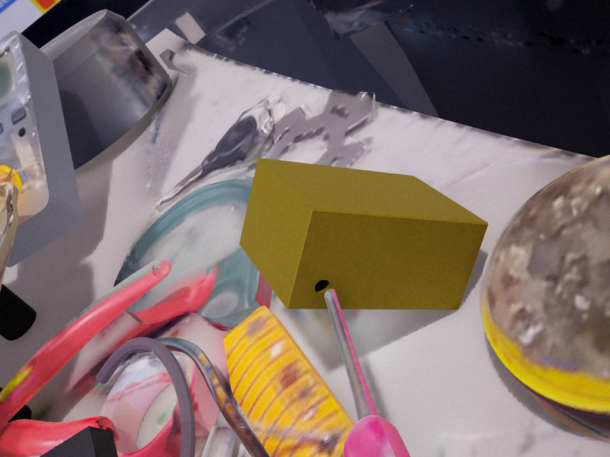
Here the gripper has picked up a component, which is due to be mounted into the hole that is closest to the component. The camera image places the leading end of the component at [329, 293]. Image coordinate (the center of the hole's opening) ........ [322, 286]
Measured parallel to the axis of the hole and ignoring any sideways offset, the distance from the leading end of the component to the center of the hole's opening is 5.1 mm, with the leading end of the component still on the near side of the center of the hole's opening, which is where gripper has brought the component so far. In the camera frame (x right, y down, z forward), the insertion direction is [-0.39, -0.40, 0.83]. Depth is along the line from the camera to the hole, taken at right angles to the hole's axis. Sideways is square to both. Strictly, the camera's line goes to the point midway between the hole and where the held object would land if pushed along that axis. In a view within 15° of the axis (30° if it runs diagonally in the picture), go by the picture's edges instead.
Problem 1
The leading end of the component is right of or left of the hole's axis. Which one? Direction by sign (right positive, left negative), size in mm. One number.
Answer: 0
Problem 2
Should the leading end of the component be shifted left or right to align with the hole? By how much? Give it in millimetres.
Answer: 0 mm
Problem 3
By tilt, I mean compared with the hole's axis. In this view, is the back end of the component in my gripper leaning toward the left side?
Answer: Yes
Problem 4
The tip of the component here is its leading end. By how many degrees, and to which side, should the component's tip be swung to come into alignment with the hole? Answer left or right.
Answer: 13 degrees, left
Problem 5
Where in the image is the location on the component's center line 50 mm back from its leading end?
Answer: [371, 410]
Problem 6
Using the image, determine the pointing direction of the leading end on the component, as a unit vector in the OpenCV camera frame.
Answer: [-0.18, -0.49, 0.85]
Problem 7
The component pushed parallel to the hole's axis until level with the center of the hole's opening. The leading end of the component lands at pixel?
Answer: [322, 285]
